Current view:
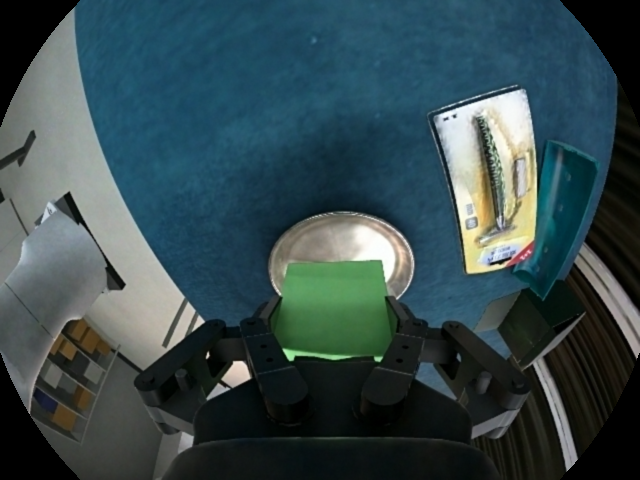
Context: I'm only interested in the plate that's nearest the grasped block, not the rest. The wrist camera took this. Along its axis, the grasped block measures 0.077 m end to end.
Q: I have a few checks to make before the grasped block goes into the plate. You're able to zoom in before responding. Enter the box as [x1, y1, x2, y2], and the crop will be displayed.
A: [150, 60, 470, 380]
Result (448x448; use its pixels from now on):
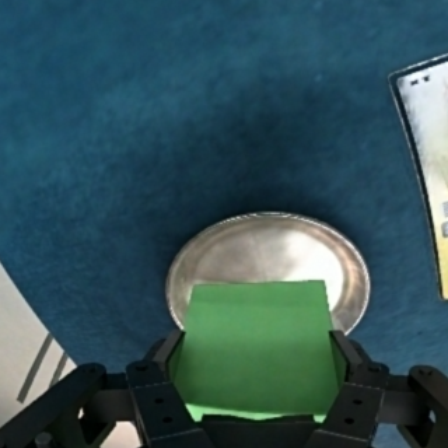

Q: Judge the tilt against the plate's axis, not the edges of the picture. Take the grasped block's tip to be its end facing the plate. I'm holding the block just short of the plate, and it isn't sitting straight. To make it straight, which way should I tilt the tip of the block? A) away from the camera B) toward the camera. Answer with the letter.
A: B

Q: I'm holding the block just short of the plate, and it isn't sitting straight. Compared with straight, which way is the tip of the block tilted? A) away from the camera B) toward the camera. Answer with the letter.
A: A

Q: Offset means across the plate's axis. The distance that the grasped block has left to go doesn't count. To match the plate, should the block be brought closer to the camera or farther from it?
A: Farther

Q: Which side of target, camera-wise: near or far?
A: Near.

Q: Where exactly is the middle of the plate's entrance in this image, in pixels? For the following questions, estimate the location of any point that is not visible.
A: [268, 304]

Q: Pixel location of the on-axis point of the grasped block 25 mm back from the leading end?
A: [260, 354]

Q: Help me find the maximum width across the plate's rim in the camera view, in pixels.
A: 195

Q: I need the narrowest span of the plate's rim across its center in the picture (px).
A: 141

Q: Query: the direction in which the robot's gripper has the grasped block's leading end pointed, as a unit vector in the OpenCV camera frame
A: [0.02, -0.54, 0.84]

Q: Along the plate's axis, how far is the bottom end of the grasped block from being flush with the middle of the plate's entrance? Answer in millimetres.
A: 26.8 mm

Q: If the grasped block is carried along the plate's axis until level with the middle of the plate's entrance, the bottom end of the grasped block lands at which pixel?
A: [258, 290]

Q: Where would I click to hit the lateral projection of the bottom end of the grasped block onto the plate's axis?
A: [270, 334]
